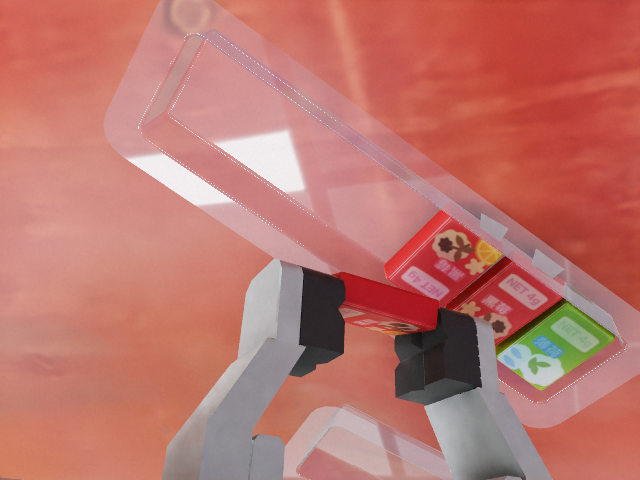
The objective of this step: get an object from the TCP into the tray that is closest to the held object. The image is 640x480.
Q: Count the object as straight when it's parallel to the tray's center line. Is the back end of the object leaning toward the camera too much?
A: No

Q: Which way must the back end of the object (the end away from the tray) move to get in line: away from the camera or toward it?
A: Toward it

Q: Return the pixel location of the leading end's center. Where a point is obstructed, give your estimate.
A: [372, 290]

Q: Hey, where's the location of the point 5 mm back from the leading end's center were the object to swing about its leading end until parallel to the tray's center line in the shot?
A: [369, 304]

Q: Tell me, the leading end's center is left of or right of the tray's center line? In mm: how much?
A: Left, 0.6 mm

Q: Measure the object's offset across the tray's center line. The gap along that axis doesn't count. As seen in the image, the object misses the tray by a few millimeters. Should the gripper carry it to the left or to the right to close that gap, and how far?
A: To the right, 0.6 mm

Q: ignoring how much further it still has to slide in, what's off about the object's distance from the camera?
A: it's too far

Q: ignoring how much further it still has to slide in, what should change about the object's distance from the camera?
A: make it closer

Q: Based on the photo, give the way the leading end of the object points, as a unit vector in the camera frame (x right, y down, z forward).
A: [0.16, -0.94, 0.31]

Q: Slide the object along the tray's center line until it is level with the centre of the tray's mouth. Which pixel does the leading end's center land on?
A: [380, 258]

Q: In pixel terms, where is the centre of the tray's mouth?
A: [386, 241]

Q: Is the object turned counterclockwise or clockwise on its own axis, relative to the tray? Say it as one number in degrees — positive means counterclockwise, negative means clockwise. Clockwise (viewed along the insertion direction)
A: -1

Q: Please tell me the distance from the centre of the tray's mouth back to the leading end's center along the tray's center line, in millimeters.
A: 12.6 mm

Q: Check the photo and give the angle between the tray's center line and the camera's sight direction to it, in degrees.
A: 34°
